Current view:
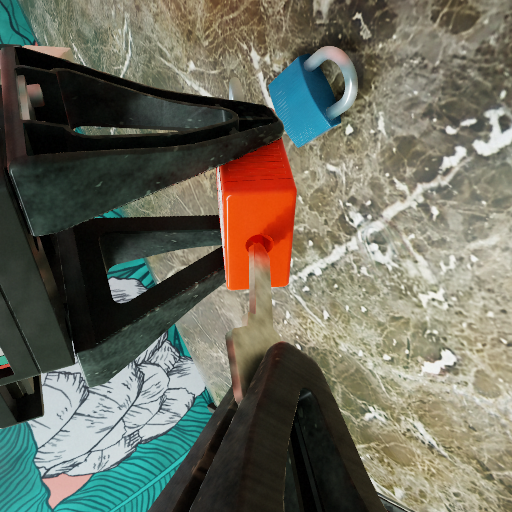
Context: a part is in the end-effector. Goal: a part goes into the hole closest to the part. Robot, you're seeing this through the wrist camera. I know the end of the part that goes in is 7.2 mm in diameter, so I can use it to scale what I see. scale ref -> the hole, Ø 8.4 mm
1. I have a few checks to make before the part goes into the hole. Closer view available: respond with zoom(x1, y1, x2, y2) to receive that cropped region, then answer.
zoom(190, 210, 310, 330)
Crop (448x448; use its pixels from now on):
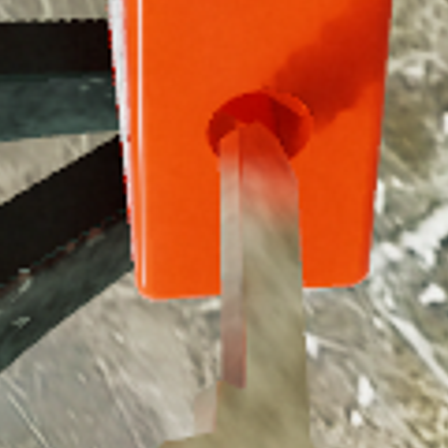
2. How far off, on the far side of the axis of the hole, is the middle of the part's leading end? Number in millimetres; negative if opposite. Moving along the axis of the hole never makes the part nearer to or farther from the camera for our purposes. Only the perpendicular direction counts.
0
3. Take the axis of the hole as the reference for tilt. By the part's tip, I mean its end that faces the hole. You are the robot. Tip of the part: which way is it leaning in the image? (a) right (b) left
a
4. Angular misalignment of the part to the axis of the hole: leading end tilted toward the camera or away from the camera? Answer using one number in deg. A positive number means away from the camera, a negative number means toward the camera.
2
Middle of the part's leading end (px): (258,135)
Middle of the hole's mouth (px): (259,130)
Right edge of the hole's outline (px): (312,120)
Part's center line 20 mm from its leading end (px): (263,325)
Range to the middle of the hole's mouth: 15.1 cm
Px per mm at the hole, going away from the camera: 9.4
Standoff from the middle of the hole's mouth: 1 mm
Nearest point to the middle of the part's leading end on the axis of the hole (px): (260,136)
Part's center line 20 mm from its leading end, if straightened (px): (292,327)
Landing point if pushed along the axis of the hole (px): (257,129)
